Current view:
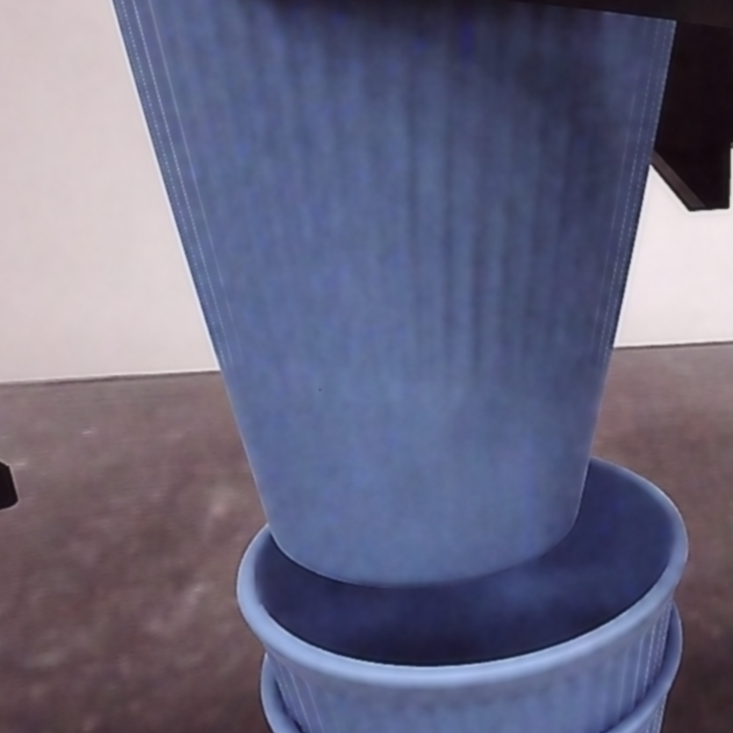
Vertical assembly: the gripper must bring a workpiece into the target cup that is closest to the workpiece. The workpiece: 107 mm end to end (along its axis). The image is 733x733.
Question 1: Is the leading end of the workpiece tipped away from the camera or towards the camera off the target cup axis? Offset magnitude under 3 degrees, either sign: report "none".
none

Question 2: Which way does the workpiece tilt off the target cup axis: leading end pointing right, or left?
left

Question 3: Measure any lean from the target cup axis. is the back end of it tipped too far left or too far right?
right

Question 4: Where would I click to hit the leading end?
(433, 506)

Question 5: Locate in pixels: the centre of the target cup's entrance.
(475, 523)

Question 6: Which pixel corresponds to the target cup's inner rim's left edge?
(259, 547)

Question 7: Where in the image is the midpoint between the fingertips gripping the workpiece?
(336, 14)

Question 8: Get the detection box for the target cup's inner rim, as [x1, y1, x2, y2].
[255, 448, 672, 664]

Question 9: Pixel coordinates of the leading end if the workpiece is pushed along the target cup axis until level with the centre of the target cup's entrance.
(435, 525)

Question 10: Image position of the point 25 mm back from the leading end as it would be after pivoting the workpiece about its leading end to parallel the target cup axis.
(421, 381)

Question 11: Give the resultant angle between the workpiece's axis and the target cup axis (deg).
3
